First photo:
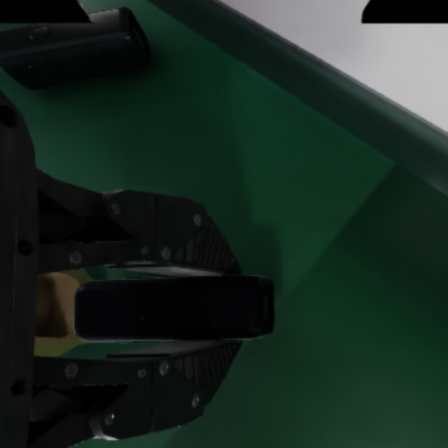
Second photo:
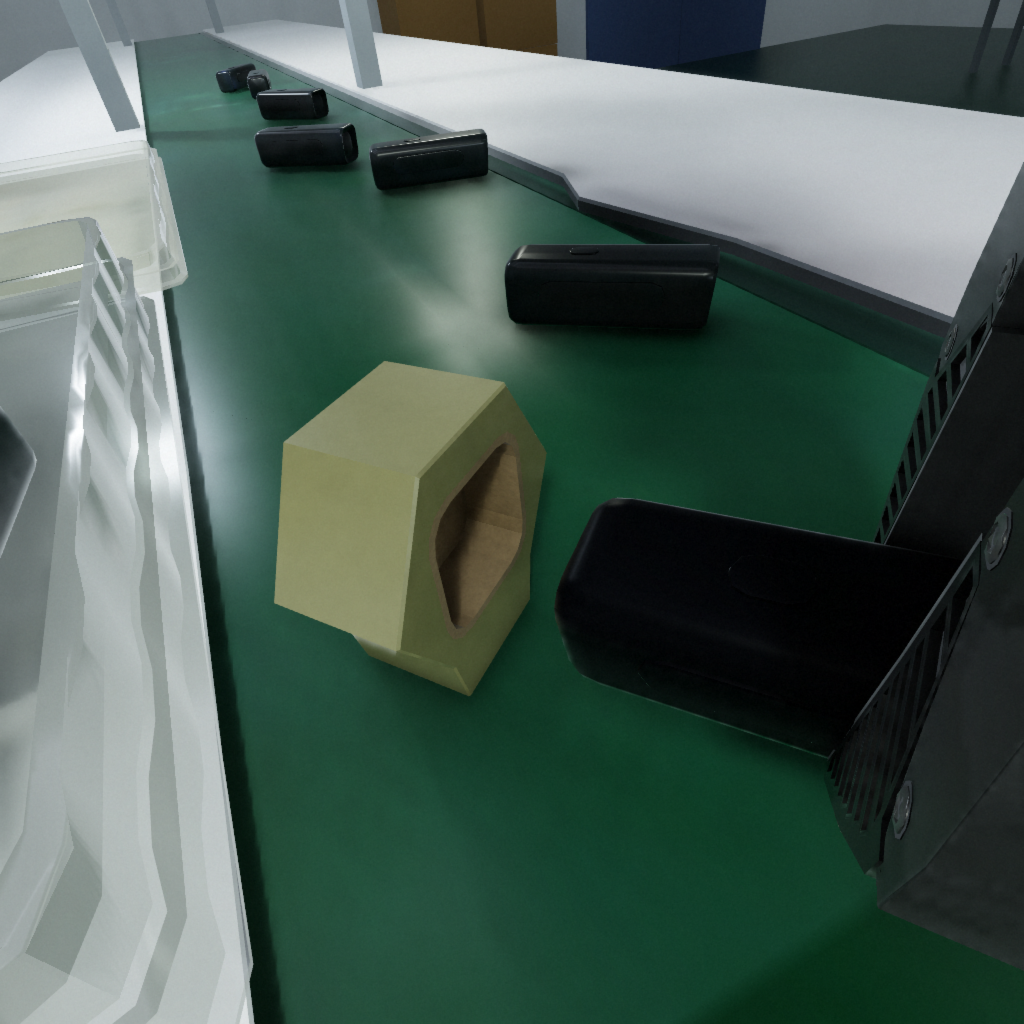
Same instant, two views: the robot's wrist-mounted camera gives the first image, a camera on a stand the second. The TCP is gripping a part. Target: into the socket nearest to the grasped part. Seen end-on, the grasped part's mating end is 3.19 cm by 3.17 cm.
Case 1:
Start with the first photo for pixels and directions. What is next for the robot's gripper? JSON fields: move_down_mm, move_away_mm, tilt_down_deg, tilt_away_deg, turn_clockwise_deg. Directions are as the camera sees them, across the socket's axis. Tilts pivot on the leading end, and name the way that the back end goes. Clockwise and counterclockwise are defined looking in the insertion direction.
{"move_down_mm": -4.2, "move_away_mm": -0.3, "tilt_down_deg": 0, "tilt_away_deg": 4, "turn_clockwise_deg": 10}
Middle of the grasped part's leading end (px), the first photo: (95, 310)
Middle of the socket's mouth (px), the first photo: (49, 303)
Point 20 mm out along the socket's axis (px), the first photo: (85, 303)
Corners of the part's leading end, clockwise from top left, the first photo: (72, 283), (117, 286), (116, 334), (70, 339)
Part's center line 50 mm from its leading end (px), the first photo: (183, 308)
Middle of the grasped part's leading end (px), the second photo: (582, 583)
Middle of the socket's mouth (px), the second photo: (484, 536)
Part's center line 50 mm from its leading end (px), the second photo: (848, 651)
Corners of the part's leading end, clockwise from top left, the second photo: (597, 489), (612, 570), (568, 673), (542, 600)
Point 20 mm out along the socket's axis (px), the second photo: (565, 559)
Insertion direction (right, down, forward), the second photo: [-0.89, -0.24, 0.39]
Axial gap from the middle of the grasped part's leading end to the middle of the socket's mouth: 25.6 mm
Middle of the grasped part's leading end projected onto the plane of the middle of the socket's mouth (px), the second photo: (476, 551)
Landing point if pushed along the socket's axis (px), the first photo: (49, 311)
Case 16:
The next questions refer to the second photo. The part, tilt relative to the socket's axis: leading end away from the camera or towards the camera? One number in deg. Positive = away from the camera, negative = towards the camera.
3
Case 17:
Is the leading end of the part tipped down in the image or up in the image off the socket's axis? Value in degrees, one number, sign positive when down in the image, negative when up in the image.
2
